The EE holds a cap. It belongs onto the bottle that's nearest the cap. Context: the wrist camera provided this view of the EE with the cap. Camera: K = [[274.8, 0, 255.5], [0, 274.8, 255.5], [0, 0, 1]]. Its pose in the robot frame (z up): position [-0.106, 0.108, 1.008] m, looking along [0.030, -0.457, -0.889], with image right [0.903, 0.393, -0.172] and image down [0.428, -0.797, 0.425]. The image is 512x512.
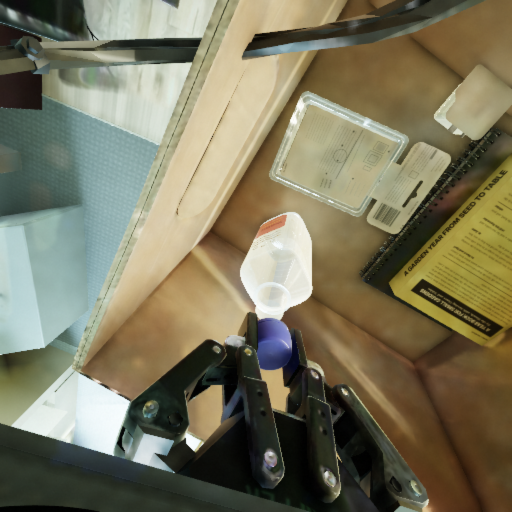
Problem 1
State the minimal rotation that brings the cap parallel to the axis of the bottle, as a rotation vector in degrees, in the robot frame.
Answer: [6, -7, 0]
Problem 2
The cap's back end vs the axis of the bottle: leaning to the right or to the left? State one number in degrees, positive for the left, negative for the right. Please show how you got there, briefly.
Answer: Leading end at [268, 333]
20 mm back along its center line: [269, 353]
If it were straight, that would be at [265, 354]
The difference has a component of 4.7 px to the right
At about 1.52 px/mm, that's 4.7 / 1.52 = 3.1 mm
Its back end leans asin(3.1 / 20) = 9° that way, so its leading end points to the left
Final answer: -9
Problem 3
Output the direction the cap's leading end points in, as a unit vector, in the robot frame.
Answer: [-0.13, -0.11, -0.99]
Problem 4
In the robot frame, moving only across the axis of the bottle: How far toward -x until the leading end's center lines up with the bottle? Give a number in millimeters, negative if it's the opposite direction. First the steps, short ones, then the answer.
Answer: Move to the right ≈ -3.1 mm, along [0.96, 0.27, 0.00]
Move away from the viewer ≈ 1.1 mm, along [0.27, -0.96, 0.00]
x: -3.1 × 0.96 + 1.1 × 0.27 = -2.7 mm
Final answer: 2.7
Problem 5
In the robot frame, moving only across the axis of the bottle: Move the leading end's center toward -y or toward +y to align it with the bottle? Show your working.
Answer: Move to the right ≈ -3.1 mm, along [0.96, 0.27, 0.00]
Move away from the viewer ≈ 1.1 mm, along [0.27, -0.96, 0.00]
y: -3.1 × 0.27 + 1.1 × -0.96 = -1.9 mm
Final answer: -y
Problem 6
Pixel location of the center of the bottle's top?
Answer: [269, 311]
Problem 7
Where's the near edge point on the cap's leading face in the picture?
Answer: [272, 317]
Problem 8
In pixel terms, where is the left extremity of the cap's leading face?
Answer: [249, 331]
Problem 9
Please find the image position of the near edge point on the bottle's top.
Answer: [271, 300]
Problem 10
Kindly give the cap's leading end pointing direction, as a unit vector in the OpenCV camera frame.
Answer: [0.01, -0.39, 0.92]
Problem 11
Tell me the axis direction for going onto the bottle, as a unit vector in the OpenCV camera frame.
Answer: [0.17, -0.43, 0.89]
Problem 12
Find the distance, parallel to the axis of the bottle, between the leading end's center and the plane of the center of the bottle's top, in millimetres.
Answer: 26.6 mm
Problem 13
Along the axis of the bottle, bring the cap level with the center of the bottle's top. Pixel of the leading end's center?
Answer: [273, 311]
